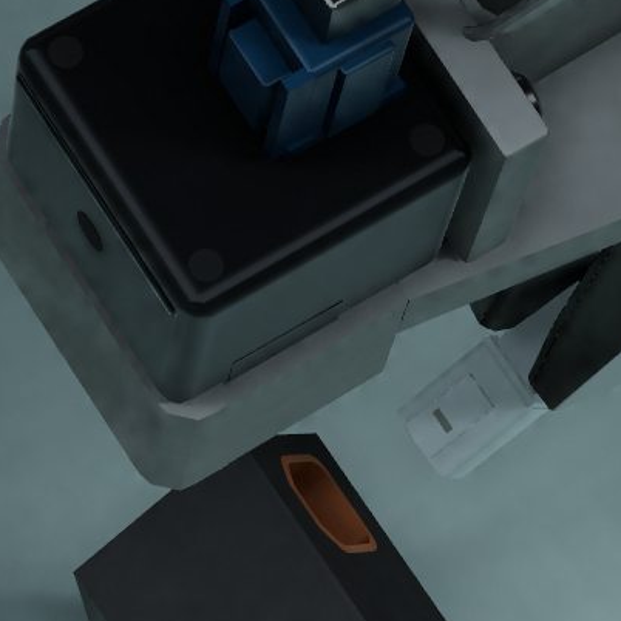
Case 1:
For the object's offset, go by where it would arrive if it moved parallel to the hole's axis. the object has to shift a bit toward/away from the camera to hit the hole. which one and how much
away, 1.0 mm

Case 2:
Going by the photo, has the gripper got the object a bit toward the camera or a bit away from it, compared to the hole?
A bit toward the camera, 1.0 mm.

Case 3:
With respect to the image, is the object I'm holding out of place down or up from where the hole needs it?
down

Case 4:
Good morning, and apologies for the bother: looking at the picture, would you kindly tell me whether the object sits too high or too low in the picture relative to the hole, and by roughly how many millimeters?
Too low, by 2.0 mm
